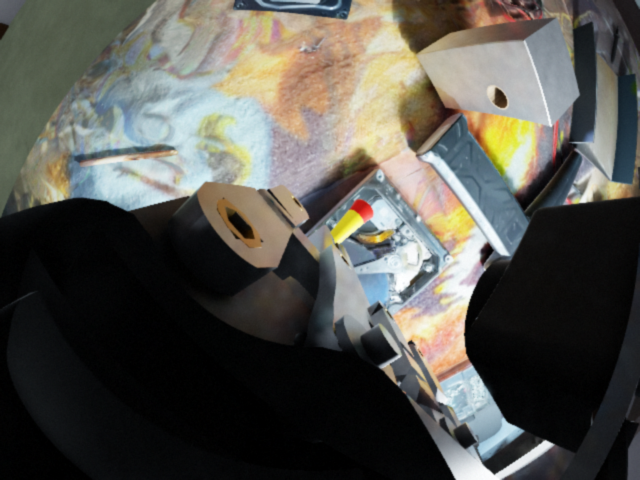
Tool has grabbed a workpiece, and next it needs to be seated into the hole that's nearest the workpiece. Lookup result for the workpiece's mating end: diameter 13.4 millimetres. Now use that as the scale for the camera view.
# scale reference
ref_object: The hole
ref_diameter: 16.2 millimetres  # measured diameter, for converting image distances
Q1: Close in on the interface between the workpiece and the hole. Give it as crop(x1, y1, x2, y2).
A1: crop(280, 30, 570, 320)
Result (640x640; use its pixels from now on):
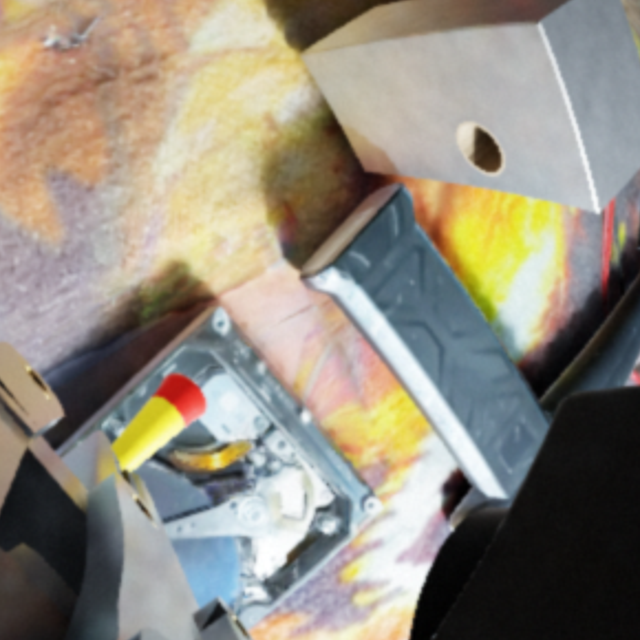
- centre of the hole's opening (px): (480, 148)
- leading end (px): (189, 391)
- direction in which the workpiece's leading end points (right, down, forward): [0.68, -0.66, 0.31]
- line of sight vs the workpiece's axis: 60°
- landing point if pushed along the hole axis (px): (481, 150)
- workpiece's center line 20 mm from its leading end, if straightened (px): (127, 441)
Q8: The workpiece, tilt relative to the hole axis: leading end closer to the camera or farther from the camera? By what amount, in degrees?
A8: farther, 26°
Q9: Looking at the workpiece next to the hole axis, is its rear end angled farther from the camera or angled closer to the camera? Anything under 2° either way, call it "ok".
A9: closer
